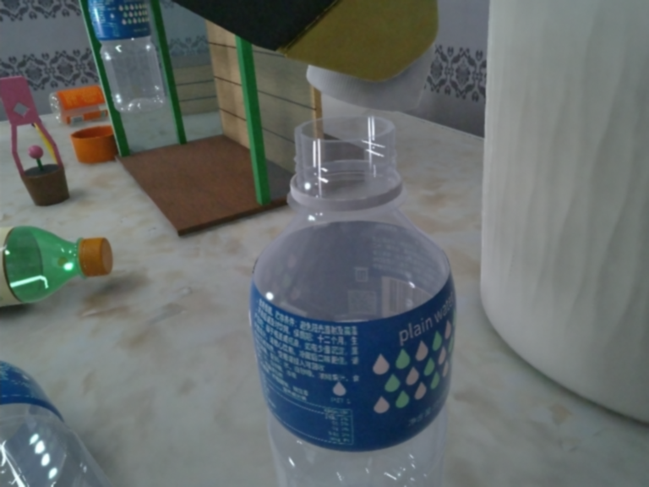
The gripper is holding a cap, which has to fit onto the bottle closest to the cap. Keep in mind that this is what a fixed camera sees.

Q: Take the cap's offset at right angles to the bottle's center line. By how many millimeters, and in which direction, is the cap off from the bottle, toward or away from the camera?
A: 8.3 mm away from the camera
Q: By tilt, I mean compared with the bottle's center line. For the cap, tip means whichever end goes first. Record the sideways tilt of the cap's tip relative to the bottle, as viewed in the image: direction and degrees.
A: Left, 16°
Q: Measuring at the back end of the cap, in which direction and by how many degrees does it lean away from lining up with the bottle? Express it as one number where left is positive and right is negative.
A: -16°
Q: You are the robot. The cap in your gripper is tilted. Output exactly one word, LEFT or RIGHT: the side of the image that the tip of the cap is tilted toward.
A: LEFT
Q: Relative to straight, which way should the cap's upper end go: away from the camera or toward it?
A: Its upper end should go away from the camera.
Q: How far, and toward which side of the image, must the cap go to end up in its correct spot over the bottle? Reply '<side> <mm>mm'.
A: left 5.4mm
